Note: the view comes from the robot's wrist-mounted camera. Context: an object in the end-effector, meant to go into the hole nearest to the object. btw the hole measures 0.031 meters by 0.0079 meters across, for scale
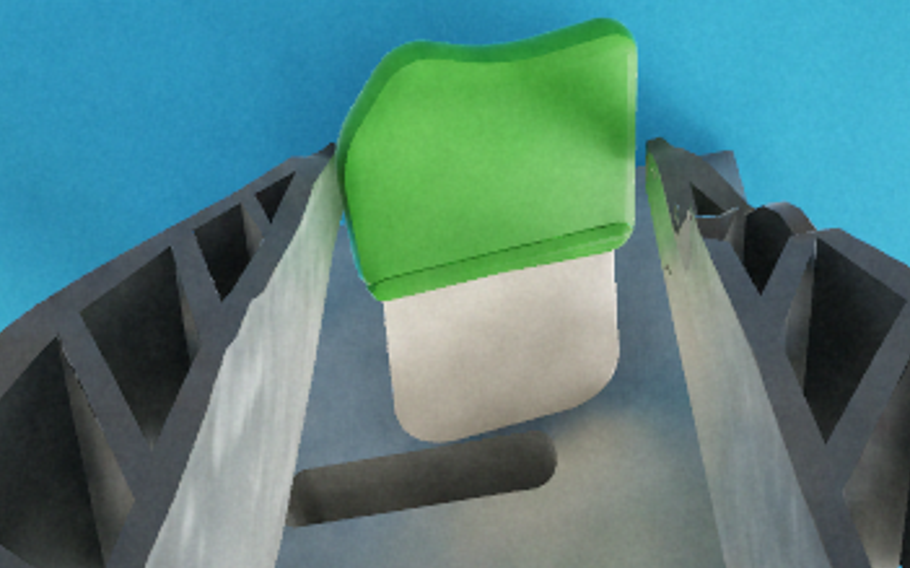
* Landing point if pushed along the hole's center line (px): [517, 438]
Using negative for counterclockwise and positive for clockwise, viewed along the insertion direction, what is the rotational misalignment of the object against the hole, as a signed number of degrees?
-17°
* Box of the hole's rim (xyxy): [274, 427, 558, 531]
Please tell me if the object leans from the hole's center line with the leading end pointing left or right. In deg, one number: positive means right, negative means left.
-9
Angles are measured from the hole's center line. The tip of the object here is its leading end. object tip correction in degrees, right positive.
9
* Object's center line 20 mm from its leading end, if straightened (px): [467, 283]
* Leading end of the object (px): [512, 423]
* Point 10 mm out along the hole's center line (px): [391, 412]
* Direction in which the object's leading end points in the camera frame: [0.07, 0.88, 0.47]
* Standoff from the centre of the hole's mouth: 2.3 mm
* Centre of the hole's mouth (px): [416, 478]
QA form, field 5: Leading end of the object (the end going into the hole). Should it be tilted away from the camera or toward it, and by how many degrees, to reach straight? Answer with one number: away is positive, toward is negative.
-3°
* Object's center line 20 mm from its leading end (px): [500, 280]
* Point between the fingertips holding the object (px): [496, 161]
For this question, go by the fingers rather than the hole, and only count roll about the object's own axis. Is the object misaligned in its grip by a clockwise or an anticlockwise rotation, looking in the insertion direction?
Anticlockwise
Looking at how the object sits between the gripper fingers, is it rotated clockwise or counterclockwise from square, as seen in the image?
Counterclockwise
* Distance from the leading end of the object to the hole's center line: 11.7 mm
